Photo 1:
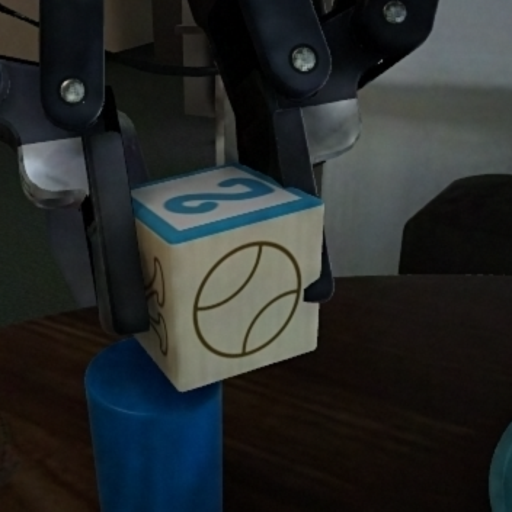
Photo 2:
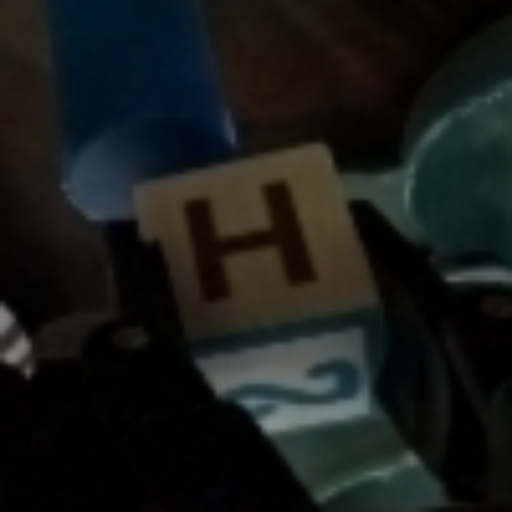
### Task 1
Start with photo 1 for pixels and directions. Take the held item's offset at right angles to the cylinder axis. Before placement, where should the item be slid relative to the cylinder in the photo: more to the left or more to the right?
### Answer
It should be slid more to the left.

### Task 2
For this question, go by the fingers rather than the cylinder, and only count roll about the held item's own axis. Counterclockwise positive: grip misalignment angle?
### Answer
+12.1°

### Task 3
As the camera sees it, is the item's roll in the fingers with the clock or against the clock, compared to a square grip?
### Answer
against the clock
